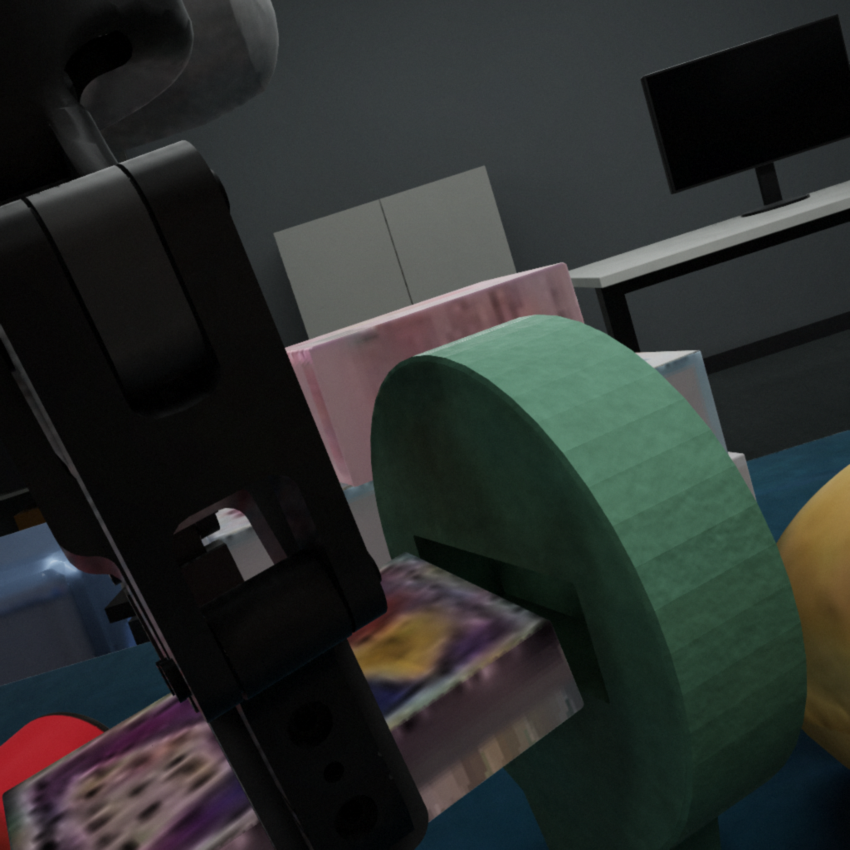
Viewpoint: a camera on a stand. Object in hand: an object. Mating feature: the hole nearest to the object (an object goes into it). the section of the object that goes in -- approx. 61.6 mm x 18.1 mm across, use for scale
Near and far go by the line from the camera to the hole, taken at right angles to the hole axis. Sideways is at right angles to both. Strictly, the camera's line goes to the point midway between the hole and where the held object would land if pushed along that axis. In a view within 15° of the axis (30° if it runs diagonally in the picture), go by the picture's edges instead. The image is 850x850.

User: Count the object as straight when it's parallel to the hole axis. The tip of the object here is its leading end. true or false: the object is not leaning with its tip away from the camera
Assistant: true
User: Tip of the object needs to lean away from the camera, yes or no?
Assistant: Yes
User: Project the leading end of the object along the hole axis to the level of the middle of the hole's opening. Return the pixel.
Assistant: (502, 607)
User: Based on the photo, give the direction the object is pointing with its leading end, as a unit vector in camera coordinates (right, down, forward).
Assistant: [0.82, -0.45, 0.37]
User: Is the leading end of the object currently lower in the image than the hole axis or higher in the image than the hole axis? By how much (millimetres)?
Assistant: 0.5 mm lower
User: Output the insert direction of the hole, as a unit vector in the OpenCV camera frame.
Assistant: [0.85, -0.34, 0.40]
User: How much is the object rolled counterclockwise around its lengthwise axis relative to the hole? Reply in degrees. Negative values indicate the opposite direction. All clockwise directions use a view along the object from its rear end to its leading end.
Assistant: -3
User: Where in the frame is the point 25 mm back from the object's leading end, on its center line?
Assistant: (383, 683)
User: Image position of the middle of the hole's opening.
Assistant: (496, 607)
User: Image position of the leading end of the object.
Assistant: (486, 615)
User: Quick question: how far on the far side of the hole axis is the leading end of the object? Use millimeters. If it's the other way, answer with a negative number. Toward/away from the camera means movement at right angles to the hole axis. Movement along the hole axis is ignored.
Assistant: -2.5
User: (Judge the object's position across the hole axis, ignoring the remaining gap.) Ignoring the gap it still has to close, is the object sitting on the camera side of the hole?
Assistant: Yes
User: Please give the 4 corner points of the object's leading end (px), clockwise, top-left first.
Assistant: (405, 549), (556, 614), (591, 701), (435, 615)
